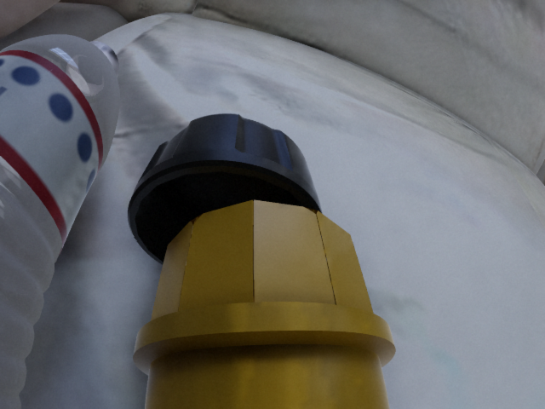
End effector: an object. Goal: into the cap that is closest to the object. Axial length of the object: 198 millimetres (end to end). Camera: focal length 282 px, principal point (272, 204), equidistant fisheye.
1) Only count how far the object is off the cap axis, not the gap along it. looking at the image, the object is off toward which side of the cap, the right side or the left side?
the right side

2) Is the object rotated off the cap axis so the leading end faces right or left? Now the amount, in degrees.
0 deg

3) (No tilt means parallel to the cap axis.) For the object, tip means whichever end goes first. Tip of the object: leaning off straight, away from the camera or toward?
Away

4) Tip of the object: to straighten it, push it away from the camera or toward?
Toward
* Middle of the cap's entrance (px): (224, 240)
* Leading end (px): (261, 272)
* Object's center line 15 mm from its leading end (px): (263, 329)
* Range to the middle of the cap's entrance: 7.4 cm
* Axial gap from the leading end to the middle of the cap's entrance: 0.93 cm
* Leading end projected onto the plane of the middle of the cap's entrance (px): (260, 240)
